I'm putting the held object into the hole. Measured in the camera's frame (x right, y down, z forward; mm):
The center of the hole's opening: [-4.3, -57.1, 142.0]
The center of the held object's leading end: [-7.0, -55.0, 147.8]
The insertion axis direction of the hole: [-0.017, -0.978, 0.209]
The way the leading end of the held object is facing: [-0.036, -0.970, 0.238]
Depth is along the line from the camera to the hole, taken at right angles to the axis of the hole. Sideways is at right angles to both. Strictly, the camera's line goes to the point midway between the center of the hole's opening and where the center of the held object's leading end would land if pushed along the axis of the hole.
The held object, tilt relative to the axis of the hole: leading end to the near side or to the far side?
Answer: Far side
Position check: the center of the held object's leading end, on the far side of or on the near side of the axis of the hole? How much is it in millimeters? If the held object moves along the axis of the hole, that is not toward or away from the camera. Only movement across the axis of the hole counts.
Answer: Far side, 6.1 mm
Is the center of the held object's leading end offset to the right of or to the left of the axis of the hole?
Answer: Left
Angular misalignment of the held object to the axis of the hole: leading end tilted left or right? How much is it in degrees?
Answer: Left, 1 degree
